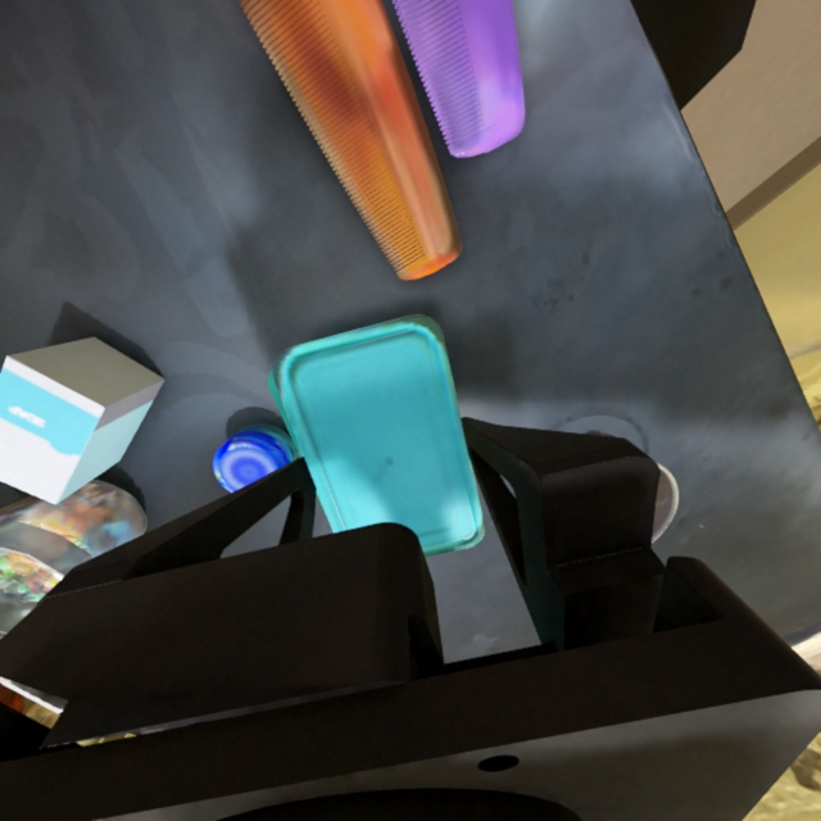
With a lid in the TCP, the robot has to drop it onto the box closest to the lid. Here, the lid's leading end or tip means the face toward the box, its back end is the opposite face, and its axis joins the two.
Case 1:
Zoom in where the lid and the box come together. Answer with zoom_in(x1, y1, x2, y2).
zoom_in(80, 170, 560, 650)
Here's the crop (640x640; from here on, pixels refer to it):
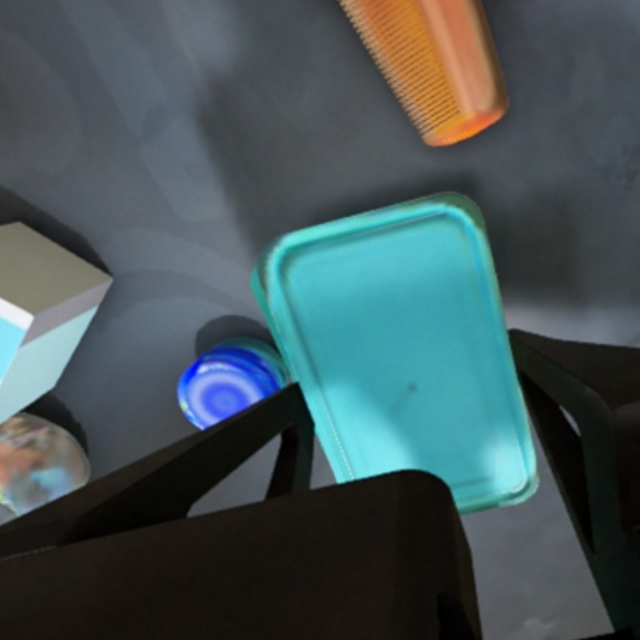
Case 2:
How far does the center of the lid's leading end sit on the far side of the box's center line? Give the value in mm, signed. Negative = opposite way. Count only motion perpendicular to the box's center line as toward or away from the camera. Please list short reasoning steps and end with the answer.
Leading end at (411, 377), box at (388, 379)
Gap along the axis ≈ 14.1 mm
Pushed straight on, it lands at (411, 356)
Its miss has a component of 23.9 px toward the camera
Scale that way ≈ 2.36 px/mm
Offset = 23.9 / 2.36 = 10.1 mm
Answer: -10.1
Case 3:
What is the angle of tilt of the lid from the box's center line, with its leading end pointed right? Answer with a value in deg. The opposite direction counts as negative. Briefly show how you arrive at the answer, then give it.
Leading end at (411, 377)
10 mm back along its center line: (409, 391)
If it were straight, that would be at (410, 395)
The difference has a component of 1.4 px left
At about 3.23 px/mm, that's 1.4 / 3.23 = 0.4 mm
Its back end leans asin(0.4 / 10) = 2° that way, so its leading end points right
Answer: 2
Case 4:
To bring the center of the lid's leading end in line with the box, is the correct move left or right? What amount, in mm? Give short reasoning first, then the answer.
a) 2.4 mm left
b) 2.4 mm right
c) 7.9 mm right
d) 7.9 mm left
Leading end at (411, 377), box at (388, 379)
Gap along the axis ≈ 14.1 mm
Pushed straight on, it lands at (411, 356)
Its miss has a component of 21.6 px right
Scale that way ≈ 2.73 px/mm
Offset = 21.6 / 2.73 = 7.9 mm
Answer: d
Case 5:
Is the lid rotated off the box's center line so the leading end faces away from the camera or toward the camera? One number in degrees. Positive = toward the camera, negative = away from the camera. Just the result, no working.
-7
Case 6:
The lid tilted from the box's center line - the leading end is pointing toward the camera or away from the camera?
away
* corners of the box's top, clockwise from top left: (238, 262), (446, 212), (502, 468), (345, 501)
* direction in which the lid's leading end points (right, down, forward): [-0.02, -0.29, 0.96]
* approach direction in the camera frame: [-0.05, -0.41, 0.91]
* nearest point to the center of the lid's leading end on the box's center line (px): (385, 401)
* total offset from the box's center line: 12.9 mm
